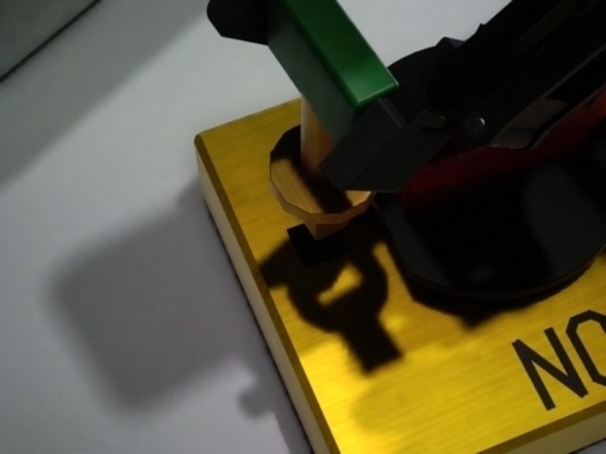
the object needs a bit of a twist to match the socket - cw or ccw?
cw

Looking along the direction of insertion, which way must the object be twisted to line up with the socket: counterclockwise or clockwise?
clockwise

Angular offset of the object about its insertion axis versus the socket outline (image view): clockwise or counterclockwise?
counterclockwise

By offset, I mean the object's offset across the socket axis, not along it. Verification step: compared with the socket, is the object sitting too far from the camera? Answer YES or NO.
NO

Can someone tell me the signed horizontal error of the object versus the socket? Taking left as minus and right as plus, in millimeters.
+1 mm

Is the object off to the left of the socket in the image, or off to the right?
It's off to the right.

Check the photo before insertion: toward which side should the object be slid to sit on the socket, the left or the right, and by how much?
The left, 1 mm
